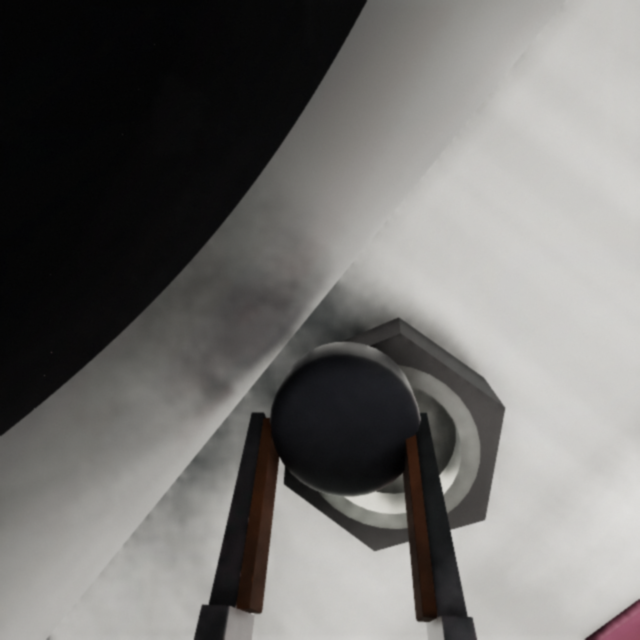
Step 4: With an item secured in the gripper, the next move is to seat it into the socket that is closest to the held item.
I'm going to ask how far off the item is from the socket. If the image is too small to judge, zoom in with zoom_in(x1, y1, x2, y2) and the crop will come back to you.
zoom_in(230, 240, 600, 610)
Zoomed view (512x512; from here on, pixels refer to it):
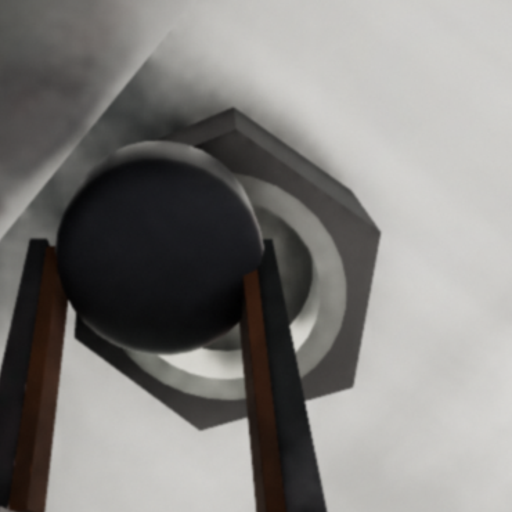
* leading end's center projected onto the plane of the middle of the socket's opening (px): (163, 217)

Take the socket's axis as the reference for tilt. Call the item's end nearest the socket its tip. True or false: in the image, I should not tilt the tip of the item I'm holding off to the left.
True

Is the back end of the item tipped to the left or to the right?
right

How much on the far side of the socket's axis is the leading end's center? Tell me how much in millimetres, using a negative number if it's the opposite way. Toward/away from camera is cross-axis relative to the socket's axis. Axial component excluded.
-17

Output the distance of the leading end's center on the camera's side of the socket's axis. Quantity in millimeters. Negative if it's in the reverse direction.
+17
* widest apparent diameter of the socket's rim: 203 px
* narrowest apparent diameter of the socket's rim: 181 px
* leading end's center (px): (159, 228)

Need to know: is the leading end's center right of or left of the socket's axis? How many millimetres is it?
16 mm left

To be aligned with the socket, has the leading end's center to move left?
no
